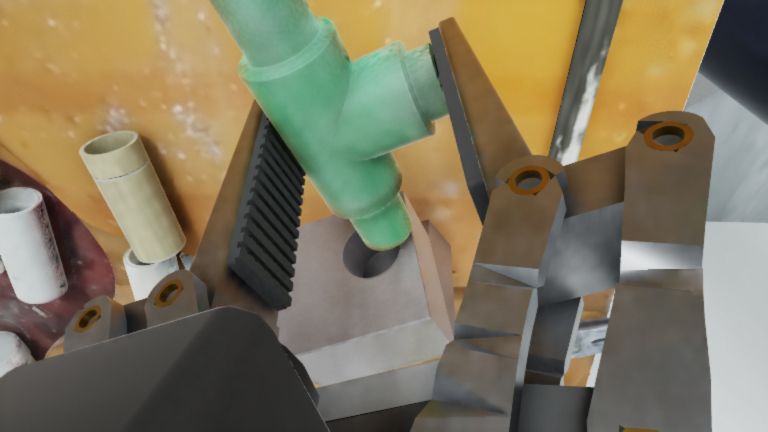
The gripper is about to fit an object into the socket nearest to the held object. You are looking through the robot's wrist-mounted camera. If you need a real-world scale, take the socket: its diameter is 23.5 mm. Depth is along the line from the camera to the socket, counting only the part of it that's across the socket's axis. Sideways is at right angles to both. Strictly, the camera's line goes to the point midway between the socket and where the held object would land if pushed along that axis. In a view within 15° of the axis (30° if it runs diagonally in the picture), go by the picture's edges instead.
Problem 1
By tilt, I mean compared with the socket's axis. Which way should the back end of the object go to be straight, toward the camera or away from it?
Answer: Toward the camera, by 6°.
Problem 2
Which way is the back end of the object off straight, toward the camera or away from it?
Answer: Away from the camera, by 6°.
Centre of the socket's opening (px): (370, 249)
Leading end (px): (387, 229)
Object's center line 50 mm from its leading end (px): (331, 131)
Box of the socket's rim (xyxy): [342, 223, 399, 277]
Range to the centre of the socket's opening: 18.0 cm
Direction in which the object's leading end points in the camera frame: [0.34, 0.60, 0.72]
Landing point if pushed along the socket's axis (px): (392, 236)
